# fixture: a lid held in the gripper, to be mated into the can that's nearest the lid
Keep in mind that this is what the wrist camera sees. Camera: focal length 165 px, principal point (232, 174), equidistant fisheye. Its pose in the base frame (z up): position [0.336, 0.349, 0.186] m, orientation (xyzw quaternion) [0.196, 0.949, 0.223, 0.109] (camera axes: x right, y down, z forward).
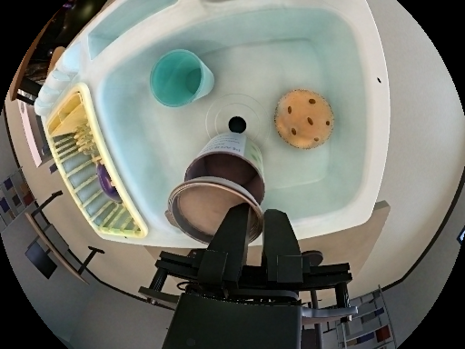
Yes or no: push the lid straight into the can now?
No. Swing the lid's rear end 6° nearer to the camera, pivoting on its leading end. Shift the lid 5.6 mm nearer to the camera. Then guide it straight in.
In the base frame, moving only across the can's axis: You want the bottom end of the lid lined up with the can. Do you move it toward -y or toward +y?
-y
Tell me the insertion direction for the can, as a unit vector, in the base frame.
[0.00, 0.00, -1.00]
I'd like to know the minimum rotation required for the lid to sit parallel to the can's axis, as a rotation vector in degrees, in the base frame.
[4, -4, 0]
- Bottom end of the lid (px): (216, 211)
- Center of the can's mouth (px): (223, 190)
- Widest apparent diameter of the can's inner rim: 78 px
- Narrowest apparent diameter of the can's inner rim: 64 px
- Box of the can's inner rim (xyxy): [186, 153, 262, 219]
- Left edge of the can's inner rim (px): (186, 178)
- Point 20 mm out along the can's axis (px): (218, 206)
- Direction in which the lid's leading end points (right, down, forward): [0.16, -0.55, 0.82]
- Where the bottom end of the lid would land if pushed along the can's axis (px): (221, 196)
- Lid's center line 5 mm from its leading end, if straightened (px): (215, 216)
